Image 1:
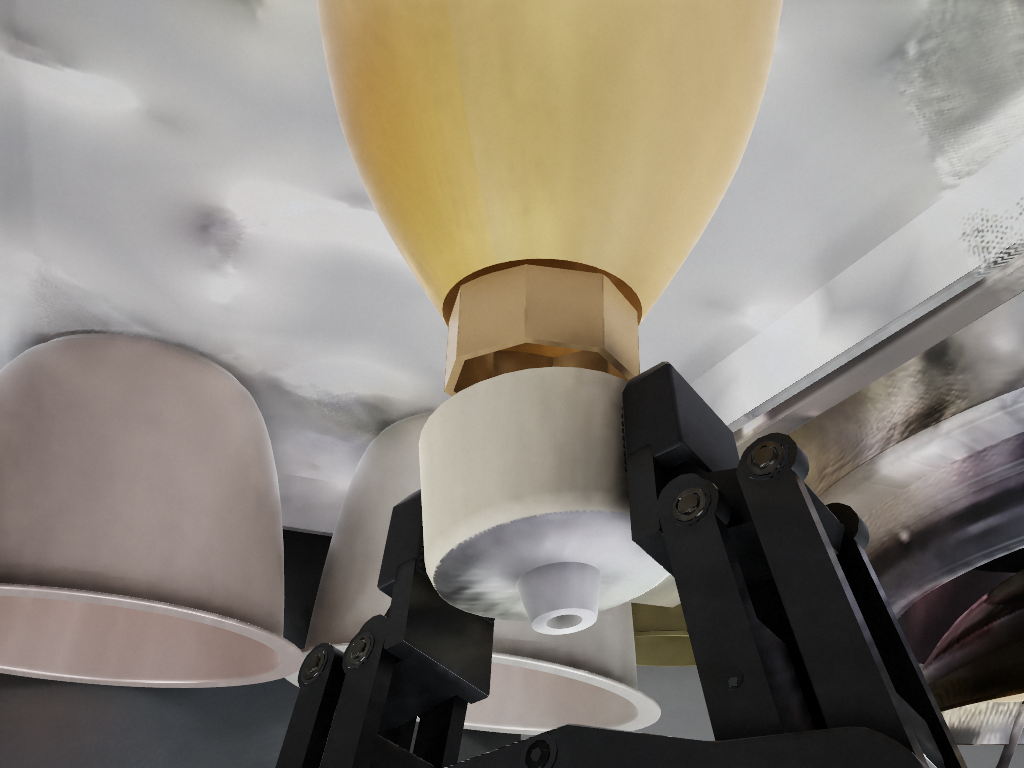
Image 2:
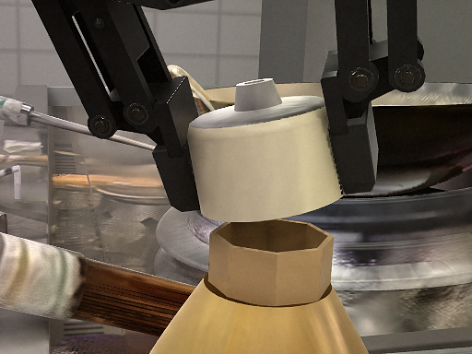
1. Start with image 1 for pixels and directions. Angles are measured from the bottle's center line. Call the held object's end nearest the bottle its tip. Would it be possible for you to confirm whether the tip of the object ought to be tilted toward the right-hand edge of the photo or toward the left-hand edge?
It ought to be tilted toward the right-hand edge.
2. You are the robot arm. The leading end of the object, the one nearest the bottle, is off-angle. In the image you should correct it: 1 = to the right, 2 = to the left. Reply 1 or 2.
1
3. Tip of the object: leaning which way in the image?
Left
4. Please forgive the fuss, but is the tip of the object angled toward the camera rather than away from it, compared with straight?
No
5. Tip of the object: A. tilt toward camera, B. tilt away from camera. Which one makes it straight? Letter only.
A
